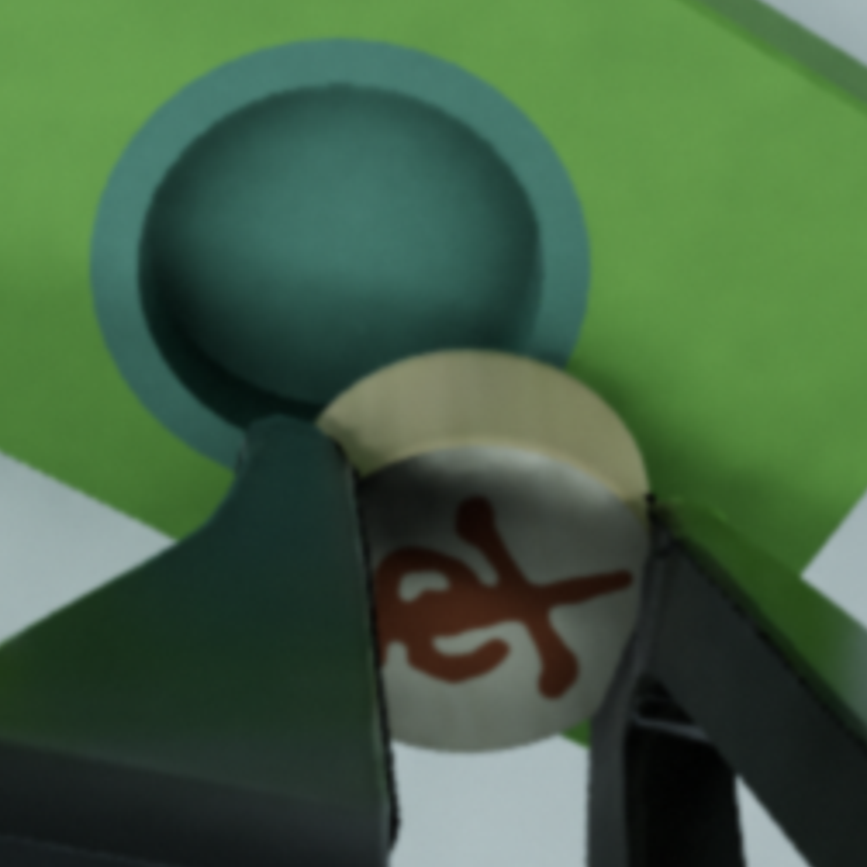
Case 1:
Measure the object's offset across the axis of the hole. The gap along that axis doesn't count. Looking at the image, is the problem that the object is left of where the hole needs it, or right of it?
It's right of it.

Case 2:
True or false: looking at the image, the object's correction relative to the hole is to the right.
False

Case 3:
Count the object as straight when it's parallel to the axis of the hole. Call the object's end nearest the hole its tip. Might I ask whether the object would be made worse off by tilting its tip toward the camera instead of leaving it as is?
Yes

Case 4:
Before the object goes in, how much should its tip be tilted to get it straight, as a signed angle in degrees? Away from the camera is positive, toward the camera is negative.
+5°

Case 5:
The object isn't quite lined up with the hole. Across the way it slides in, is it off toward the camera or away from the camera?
away

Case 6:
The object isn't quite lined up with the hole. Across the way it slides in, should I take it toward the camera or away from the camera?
toward
